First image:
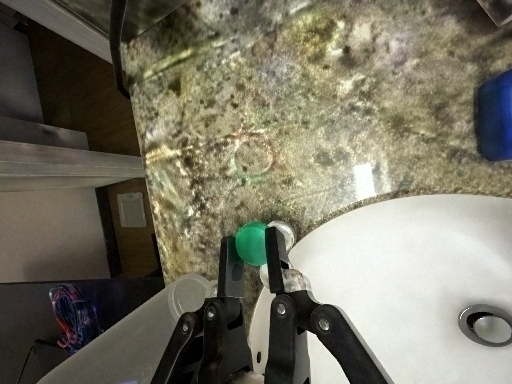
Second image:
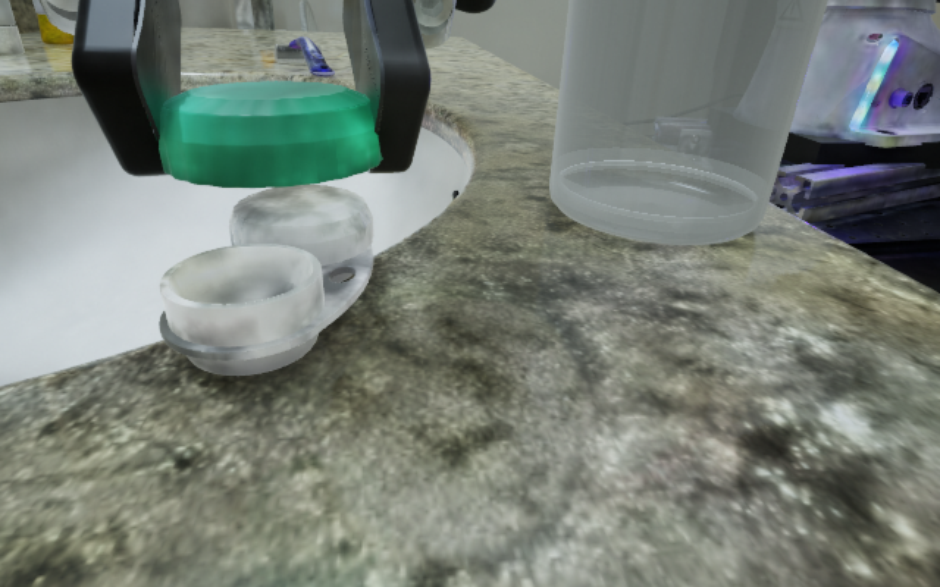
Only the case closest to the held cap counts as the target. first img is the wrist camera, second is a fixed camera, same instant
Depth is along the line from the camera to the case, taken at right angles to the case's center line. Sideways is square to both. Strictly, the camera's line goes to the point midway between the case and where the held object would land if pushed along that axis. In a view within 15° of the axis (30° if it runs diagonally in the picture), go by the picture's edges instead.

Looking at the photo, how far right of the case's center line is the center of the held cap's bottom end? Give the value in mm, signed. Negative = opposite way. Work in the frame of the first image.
-10.5

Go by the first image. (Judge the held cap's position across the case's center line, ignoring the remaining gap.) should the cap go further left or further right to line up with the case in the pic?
further right

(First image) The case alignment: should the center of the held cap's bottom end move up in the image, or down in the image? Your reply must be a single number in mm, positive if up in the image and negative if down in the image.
-4.9

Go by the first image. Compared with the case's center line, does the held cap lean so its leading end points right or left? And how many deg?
left, 2 degrees

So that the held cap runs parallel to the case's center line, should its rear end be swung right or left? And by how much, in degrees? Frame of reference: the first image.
left, 2 degrees

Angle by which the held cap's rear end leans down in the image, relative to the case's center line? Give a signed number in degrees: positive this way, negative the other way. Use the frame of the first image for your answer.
+1
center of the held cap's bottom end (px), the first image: [257, 241]
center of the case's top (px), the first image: [277, 239]
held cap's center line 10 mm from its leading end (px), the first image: [253, 247]
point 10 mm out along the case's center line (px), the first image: [274, 244]
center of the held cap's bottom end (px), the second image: [279, 160]
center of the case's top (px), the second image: [243, 271]
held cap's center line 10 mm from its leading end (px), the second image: [270, 91]
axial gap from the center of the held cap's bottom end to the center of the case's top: 21.8 mm
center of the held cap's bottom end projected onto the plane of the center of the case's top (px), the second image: [293, 287]
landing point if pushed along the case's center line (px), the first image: [265, 232]
